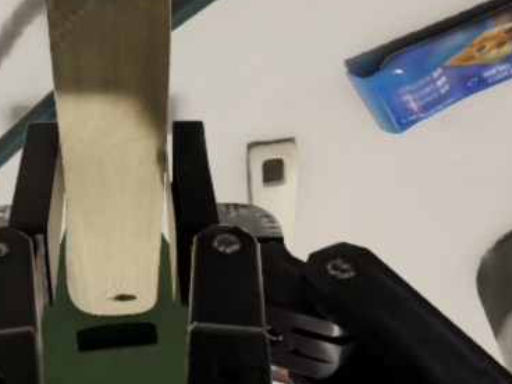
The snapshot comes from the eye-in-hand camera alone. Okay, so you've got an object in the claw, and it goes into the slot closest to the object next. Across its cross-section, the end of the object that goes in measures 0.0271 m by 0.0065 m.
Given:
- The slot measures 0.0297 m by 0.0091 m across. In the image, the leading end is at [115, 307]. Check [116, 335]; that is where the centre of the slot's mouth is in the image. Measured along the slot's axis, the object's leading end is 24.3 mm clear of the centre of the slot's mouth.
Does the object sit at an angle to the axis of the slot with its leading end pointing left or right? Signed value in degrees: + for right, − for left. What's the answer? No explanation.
+1
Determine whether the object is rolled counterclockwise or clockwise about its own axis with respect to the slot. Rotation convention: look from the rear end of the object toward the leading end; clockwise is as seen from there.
clockwise
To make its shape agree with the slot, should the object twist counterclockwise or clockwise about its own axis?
counterclockwise
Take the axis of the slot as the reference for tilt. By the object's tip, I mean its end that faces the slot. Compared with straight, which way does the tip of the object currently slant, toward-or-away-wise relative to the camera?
Away from the camera
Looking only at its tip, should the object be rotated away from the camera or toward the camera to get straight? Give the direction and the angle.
Toward the camera, 7°
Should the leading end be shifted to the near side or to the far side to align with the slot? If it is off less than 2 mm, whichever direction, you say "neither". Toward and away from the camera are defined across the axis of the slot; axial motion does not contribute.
neither
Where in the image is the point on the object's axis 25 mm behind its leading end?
[113, 281]
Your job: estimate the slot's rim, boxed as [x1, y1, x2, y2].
[76, 322, 158, 351]
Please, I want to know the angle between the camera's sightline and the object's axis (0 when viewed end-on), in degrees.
18
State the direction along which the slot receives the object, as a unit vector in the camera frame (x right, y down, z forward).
[-0.01, 0.66, 0.75]
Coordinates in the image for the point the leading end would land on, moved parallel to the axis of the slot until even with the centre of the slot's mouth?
[116, 336]
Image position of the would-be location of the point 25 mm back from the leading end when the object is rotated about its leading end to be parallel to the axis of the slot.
[114, 272]
